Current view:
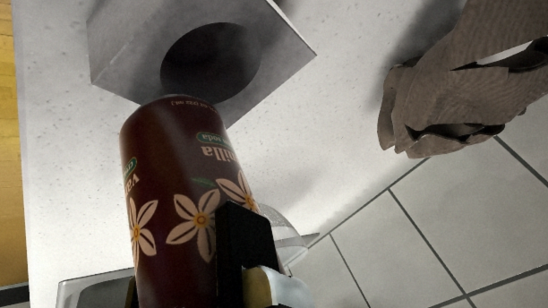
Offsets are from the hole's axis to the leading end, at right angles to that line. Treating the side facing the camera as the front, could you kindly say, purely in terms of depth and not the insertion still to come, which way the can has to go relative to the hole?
Toward the front

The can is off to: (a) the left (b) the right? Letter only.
a
